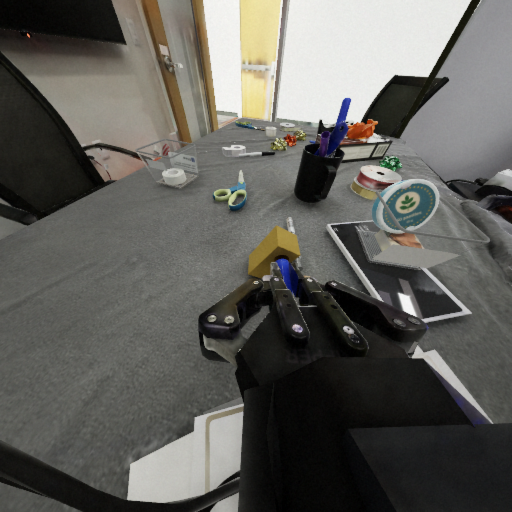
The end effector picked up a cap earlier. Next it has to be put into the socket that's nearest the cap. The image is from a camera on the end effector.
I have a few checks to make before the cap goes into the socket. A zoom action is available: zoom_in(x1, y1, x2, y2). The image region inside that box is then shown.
zoom_in(230, 230, 330, 330)
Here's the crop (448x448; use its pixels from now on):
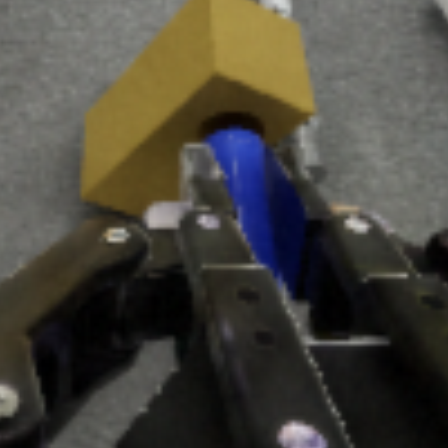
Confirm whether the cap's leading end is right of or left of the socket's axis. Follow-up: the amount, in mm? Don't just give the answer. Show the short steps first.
Leading end at (231, 146), socket at (230, 132)
Gap along the axis ≈ 6.0 mm
Pushed straight in, it lands at (229, 128)
Its miss has a component of 0.4 px left
Scale that way ≈ 3.57 px/mm
Offset = 0.4 / 3.57 = 0.1 mm
Answer: Left, 0.1 mm
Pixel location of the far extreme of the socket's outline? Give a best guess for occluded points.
(232, 152)
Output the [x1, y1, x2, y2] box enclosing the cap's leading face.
[200, 127, 263, 163]
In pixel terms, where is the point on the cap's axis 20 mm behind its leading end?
(238, 208)
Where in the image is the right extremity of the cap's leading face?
(263, 142)
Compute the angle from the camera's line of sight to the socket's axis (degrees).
54 degrees
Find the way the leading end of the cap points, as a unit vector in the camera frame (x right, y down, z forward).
[0.01, -0.78, 0.63]
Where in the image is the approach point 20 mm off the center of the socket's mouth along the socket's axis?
(236, 193)
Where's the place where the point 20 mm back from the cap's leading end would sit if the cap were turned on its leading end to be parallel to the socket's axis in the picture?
(237, 209)
